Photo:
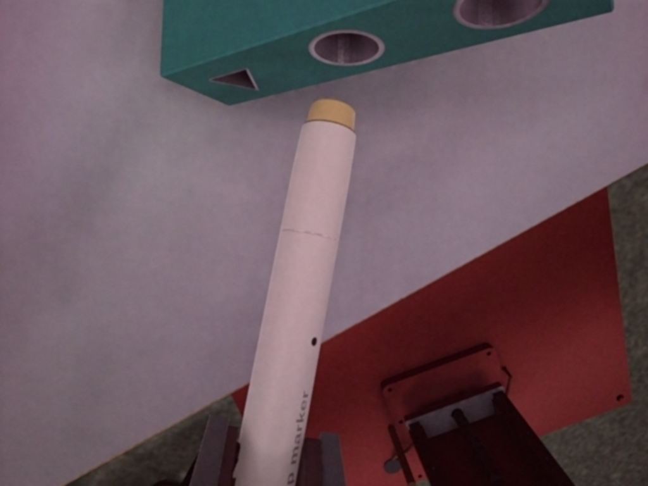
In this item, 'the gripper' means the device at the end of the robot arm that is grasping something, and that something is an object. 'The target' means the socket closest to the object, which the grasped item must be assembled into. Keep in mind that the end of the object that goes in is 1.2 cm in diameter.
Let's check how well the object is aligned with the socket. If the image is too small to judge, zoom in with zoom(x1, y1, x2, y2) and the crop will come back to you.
zoom(180, 0, 570, 390)
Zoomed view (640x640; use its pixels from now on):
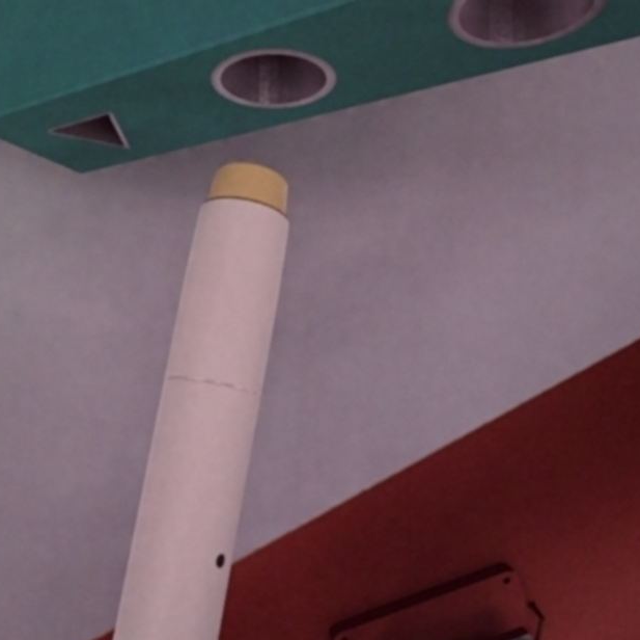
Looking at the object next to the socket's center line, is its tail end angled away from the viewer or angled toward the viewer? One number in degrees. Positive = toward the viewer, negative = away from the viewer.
4.1
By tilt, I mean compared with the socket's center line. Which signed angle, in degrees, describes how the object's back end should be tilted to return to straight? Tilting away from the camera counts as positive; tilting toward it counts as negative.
+4.1°
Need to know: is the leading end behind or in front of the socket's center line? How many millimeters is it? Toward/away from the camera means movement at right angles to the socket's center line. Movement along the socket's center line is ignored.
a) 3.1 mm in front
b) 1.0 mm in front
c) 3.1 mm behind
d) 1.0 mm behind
c
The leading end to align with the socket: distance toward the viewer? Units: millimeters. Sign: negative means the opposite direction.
3.1
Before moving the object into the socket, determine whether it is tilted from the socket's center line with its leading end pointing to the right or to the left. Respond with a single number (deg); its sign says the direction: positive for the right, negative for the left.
8.8
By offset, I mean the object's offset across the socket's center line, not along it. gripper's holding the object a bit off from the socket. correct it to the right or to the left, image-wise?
to the right
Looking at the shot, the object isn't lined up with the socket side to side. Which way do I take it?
Right
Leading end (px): (252, 177)
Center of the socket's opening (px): (273, 80)
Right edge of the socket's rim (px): (326, 81)
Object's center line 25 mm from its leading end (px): (216, 365)
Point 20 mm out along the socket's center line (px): (270, 237)
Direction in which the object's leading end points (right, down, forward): [0.18, -0.97, 0.13]
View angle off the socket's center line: 64.1 degrees
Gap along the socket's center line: 11.4 mm
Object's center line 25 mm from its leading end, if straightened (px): (247, 370)
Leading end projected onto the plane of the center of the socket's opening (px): (253, 91)
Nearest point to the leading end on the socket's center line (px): (271, 169)
